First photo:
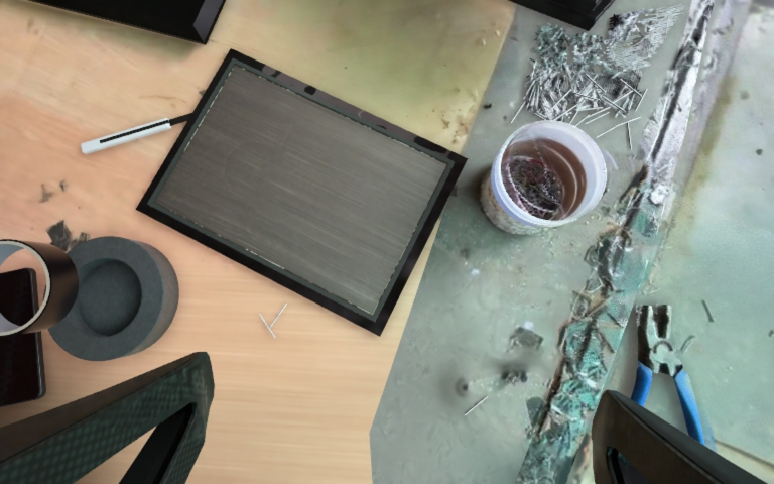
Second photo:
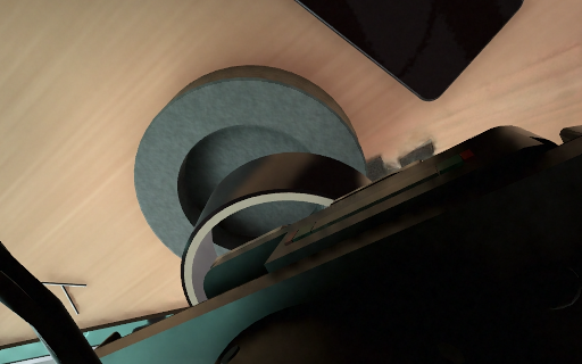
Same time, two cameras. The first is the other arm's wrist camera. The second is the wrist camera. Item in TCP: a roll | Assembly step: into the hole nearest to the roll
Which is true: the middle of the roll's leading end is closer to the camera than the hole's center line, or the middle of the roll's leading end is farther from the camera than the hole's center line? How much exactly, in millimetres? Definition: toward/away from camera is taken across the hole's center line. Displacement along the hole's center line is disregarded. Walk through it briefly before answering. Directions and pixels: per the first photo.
The first photo: leading end at (33, 286), hole at (103, 297)
The second photo: leading end at (297, 240), hole at (251, 195)
Let g be the gap along the axis, d the offset away from the first photo's camera, and s the offset downward in the first photo
s ≈ -10.6 mm
In the first photo it looks 53.7 mm out along the axis: 0.61 g + 0.79 d + 0.01 s = 53.7
In the second photo it looks 16.0 mm out along the axis: 0.51 g - 0.7 d - 0.5 s = 16.0
Solving: g = 55.6 mm, d = 25.2 mm
=> 25.2 mm farther
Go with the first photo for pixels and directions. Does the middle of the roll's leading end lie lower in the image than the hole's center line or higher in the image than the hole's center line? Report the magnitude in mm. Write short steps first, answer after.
Leading end at (33, 286), hole at (103, 297)
Gap along the axis ≈ 55.2 mm
Pushed straight in, it lands at (81, 287)
Its miss has a component of 9.9 px up in the image
Scale that way ≈ 0.93 px/mm
Offset = 9.9 / 0.93 = 10.6 mm
=> 10.6 mm higher
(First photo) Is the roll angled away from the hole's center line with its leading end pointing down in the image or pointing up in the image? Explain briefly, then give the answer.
Leading end at (33, 286)
30 mm back along its center line: (2, 287)
If it were straight, that would be at (1, 286)
The difference has a component of 1.7 px down in the image
At about 1.17 px/mm, that's 1.7 / 1.17 = 1.5 mm
Its back end leans asin(1.5 / 30) = 3° that way, so its leading end points up in the image
=> up
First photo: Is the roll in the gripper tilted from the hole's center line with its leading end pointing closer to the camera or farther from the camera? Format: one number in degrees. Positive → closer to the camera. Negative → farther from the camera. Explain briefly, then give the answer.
If it were straight, the roll would be seen about 44° from end-on
It's seen about 42° from end-on
Its back end leans 44 - 42 = 2° closer to the camera, so its leading end points farther from the camera
=> -2
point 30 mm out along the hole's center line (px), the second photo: (246, 224)
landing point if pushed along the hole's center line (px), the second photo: (296, 181)
